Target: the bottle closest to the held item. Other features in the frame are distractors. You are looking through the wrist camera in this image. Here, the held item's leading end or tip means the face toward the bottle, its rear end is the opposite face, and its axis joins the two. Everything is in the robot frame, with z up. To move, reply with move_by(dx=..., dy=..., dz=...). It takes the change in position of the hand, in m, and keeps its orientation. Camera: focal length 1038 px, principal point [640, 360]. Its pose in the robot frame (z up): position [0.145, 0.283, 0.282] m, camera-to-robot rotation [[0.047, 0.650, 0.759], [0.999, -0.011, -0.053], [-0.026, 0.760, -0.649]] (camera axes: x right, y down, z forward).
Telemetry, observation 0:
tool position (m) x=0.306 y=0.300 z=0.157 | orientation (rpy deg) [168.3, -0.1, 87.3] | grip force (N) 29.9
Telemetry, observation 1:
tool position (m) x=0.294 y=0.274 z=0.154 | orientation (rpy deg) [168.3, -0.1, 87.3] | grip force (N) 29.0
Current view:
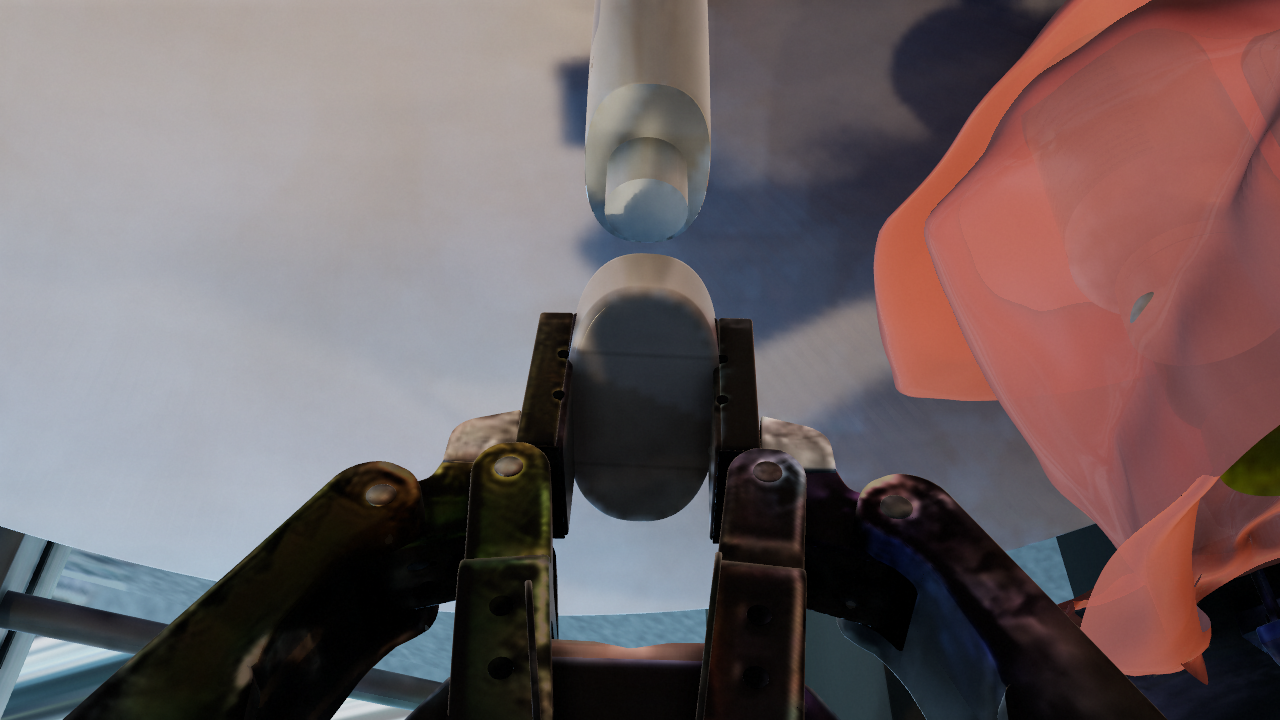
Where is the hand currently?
x=0.294 y=0.274 z=0.154

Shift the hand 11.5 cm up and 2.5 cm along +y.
move_by(dx=0.000, dy=0.025, dz=0.115)

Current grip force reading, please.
29.0 N
